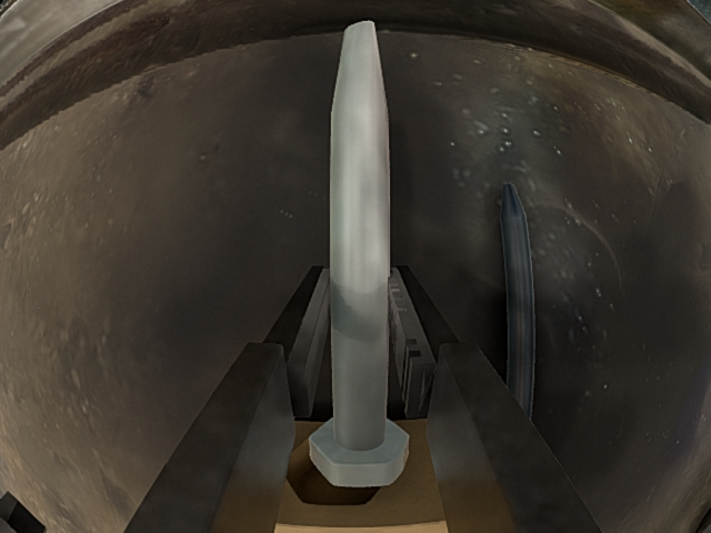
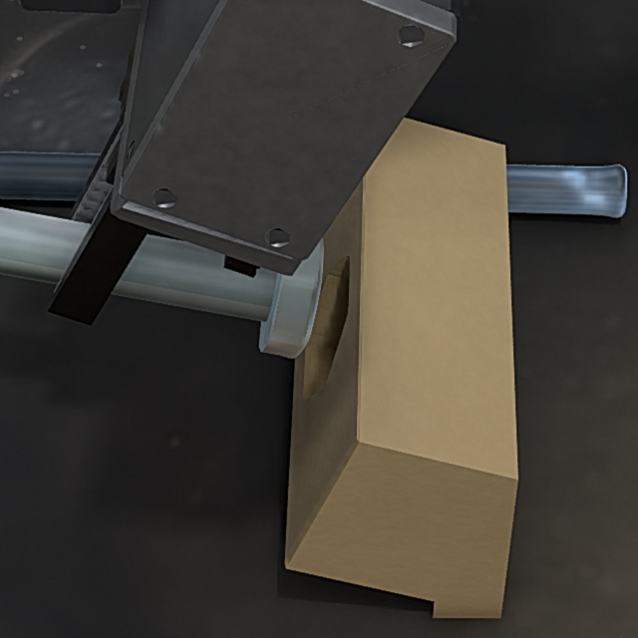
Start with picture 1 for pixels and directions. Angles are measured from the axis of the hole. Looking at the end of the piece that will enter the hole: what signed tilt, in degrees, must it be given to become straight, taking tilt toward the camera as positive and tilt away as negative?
-6.4°
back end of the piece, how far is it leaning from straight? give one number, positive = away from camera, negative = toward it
+6.4°
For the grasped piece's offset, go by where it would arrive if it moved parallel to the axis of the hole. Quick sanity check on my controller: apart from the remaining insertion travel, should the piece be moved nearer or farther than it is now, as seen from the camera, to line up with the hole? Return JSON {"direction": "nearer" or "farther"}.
{"direction": "farther"}
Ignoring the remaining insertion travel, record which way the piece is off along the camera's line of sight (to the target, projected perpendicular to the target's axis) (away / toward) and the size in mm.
Toward, 1.2 mm
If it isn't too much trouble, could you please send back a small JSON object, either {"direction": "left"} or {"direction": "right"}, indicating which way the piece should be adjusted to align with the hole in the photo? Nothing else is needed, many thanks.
{"direction": "left"}
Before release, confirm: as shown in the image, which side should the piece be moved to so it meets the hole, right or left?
Left
